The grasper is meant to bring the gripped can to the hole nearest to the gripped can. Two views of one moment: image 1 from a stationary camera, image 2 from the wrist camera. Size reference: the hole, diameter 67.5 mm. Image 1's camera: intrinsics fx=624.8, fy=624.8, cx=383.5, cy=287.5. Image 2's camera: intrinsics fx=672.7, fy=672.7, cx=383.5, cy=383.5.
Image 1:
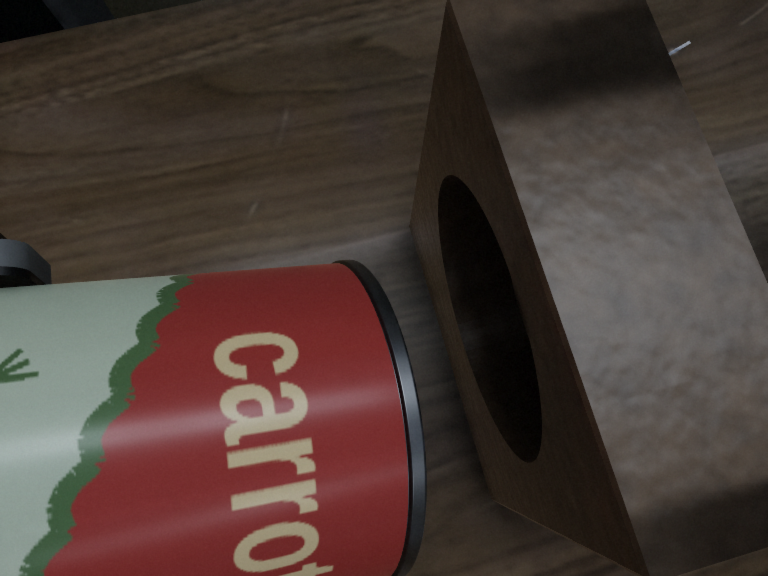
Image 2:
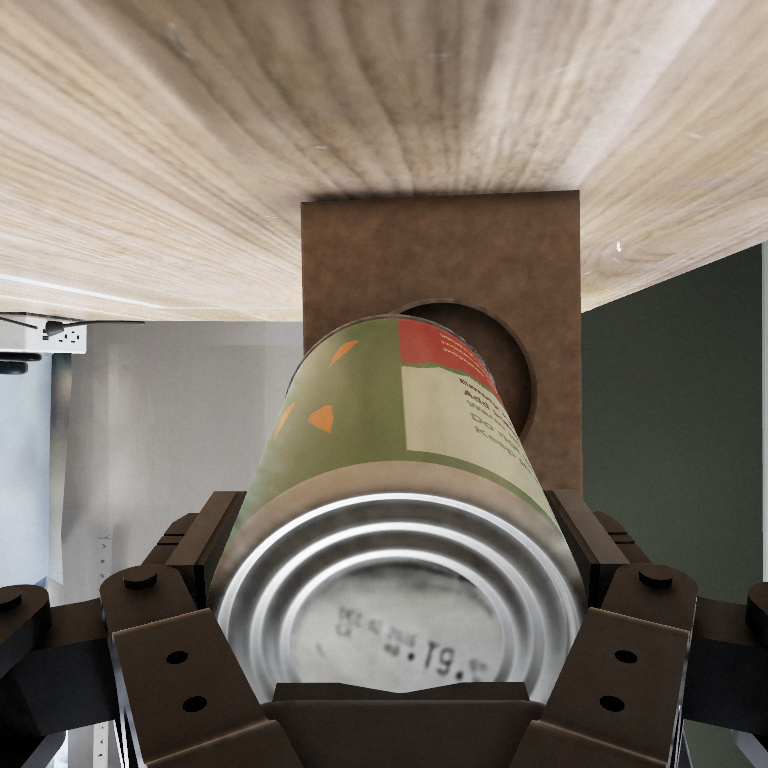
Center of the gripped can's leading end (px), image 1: (362, 413)
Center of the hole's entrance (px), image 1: (481, 317)
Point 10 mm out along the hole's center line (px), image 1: (440, 329)
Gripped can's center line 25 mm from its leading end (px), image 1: (244, 432)
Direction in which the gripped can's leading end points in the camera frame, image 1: [0.93, -0.08, 0.35]
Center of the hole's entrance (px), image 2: (439, 393)
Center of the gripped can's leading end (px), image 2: (392, 419)
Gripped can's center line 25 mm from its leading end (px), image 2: (392, 454)
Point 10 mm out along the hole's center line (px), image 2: (439, 394)
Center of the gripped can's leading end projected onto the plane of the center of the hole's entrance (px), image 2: (400, 412)
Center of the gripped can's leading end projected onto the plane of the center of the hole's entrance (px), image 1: (506, 373)
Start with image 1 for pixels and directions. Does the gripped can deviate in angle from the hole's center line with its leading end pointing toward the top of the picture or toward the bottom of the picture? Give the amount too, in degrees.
7° down
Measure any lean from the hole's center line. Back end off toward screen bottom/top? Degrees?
Toward screen top, 7°
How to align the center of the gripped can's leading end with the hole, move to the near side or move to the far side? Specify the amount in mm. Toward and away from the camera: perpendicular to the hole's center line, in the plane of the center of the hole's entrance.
8 mm to the far side
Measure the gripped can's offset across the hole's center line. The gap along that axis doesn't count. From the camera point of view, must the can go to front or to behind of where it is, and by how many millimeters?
To behind, 8 mm
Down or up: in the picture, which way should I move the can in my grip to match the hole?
up
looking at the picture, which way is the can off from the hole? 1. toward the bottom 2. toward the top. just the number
1
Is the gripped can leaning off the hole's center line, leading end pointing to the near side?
No
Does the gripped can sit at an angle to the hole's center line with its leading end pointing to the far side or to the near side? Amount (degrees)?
17° to the far side
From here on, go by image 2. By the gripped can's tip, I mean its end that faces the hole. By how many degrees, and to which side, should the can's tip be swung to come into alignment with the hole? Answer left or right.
6 degrees, right
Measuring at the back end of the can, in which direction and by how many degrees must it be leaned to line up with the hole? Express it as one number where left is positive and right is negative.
+6°
